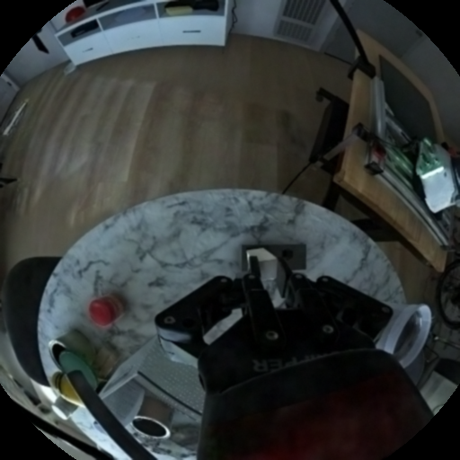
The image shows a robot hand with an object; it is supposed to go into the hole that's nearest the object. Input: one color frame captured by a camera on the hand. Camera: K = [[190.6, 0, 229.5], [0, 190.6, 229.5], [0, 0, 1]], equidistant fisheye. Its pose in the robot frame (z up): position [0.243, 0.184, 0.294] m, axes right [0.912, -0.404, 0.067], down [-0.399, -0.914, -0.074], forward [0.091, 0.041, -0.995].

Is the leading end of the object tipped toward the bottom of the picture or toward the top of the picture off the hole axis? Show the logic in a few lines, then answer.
Leading end at [255, 255]
50 mm back along its center line: [260, 261]
If it were straight, that would be at [264, 258]
The difference has a component of 3.6 px toward the bottom of the picture
At about 0.9 px/mm, that's 3.6 / 0.9 = 4.0 mm
Its rear end leans asin(4.0 / 50) = 5° that way, so its leading end points toward the top of the picture
Answer: up
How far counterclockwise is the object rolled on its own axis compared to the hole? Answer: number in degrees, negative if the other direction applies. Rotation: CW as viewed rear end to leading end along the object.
7
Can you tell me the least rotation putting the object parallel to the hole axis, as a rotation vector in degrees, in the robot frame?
[-2, 7, 0]
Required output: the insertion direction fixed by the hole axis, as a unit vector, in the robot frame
[0.00, 0.00, -1.00]
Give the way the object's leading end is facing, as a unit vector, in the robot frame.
[0.13, 0.03, -0.99]
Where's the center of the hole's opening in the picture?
[255, 254]
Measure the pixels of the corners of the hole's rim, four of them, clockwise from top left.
[246, 248], [263, 248], [263, 261], [246, 261]
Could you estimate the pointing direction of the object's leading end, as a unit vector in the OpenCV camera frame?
[0.04, -0.01, 1.00]
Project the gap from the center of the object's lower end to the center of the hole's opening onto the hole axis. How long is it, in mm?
Can't tell exactly when looking along the axis: roughly 0 to 11 mm. A look from the side would help.
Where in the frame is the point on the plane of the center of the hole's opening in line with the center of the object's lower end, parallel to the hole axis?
[255, 255]
